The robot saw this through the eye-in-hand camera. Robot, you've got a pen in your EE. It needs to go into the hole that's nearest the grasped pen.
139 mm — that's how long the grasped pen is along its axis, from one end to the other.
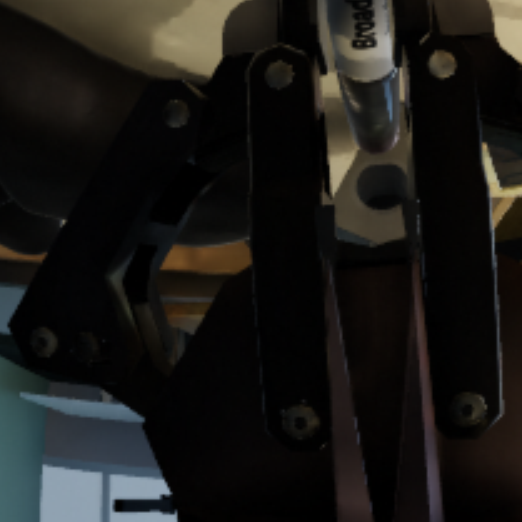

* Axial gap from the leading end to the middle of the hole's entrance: 25.6 mm
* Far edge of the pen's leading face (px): (373, 116)
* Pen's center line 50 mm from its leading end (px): (367, 58)
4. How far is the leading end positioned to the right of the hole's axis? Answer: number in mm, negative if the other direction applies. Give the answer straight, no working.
0.0
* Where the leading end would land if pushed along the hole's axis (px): (380, 167)
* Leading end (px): (375, 135)
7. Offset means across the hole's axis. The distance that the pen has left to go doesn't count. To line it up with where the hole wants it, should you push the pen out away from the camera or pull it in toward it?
Pull in
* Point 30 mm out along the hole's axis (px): (377, 148)
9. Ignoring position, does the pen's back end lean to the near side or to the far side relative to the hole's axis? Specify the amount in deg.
Near side, 3°
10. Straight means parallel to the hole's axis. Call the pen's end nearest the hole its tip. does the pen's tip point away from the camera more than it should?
yes
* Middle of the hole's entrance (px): (382, 185)
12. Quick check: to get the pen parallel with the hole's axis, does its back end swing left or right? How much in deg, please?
0°
